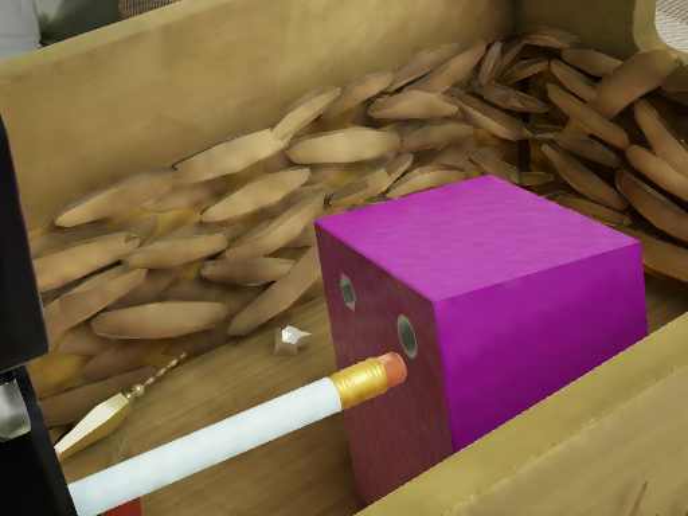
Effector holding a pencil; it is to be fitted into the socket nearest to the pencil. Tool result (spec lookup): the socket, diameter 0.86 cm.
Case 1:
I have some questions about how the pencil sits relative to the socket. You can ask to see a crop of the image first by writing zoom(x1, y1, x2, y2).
zoom(270, 246, 540, 516)
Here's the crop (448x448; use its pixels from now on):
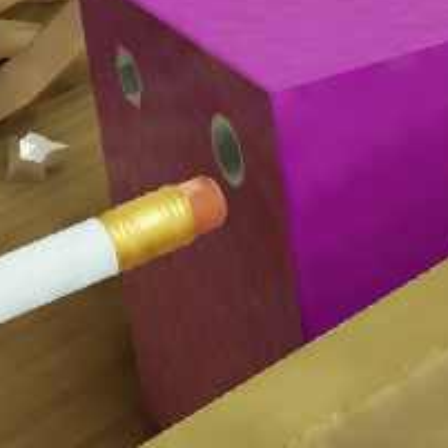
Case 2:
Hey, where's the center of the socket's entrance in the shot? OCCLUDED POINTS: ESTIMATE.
(227, 150)
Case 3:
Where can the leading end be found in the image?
(216, 198)
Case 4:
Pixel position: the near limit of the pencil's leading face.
(225, 195)
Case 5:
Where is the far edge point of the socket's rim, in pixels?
(216, 153)
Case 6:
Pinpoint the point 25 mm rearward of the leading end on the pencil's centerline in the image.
(38, 273)
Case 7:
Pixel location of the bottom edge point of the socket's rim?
(236, 182)
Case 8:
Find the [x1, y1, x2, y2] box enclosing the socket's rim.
[213, 118, 241, 182]
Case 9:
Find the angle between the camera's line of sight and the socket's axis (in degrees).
70.4°
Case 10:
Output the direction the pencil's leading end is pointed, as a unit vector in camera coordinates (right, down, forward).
[0.88, -0.34, 0.33]
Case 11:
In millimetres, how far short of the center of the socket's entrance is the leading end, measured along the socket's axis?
6.2 mm
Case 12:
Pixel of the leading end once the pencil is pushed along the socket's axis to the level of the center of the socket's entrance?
(260, 184)
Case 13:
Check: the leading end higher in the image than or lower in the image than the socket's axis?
lower
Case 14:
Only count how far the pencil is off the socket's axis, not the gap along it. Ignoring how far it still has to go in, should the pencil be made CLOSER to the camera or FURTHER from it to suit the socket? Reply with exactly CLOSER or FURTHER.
FURTHER
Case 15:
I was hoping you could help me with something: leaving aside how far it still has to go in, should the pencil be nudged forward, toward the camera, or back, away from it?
back
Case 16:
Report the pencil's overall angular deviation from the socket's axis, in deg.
5.6°
